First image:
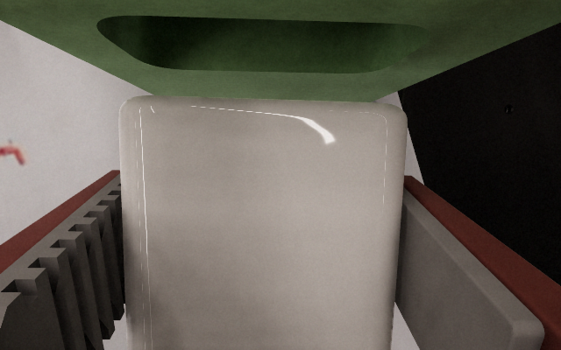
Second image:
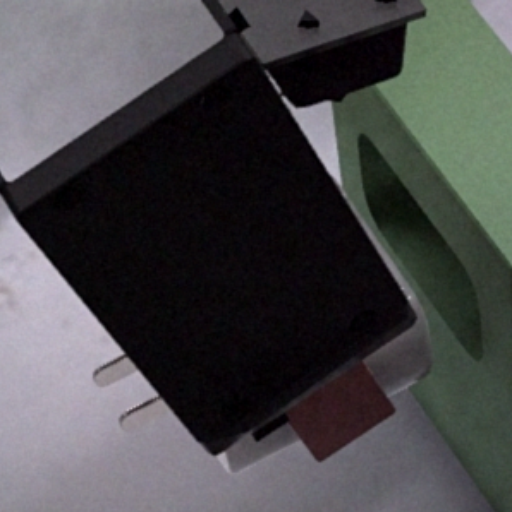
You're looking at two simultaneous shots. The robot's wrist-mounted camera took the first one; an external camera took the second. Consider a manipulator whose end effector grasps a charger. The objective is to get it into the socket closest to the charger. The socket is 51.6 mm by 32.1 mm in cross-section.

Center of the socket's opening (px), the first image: [266, 52]
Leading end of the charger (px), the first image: [266, 103]
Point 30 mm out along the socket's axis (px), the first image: [265, 215]
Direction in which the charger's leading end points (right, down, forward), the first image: [0.02, -0.99, -0.13]
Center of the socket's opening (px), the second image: [419, 246]
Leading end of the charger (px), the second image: [381, 267]
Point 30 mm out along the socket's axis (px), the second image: [292, 307]
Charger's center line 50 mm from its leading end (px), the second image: [168, 374]
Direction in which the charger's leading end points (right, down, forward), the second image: [0.89, -0.45, 0.10]
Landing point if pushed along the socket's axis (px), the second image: [419, 248]
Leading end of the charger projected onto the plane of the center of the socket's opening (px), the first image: [266, 53]
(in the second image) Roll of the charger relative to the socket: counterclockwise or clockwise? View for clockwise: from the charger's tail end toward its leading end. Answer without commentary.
Clockwise
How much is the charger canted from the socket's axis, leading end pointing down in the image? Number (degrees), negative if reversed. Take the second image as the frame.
-1
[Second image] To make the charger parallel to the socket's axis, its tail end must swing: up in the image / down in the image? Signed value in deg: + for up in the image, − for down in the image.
1
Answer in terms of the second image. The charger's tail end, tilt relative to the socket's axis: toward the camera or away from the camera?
Away
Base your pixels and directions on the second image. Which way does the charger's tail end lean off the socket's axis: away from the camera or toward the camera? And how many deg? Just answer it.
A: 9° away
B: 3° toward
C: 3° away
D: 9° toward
C
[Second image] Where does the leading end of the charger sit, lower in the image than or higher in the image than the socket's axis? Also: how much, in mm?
0 mm
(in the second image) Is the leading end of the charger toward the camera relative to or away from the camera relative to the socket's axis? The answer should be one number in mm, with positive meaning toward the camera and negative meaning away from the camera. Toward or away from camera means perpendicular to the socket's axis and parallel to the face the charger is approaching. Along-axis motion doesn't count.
-1
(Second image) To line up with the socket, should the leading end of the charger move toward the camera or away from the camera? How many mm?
Toward, 1 mm
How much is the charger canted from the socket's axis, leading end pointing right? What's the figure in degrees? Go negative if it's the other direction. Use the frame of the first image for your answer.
1
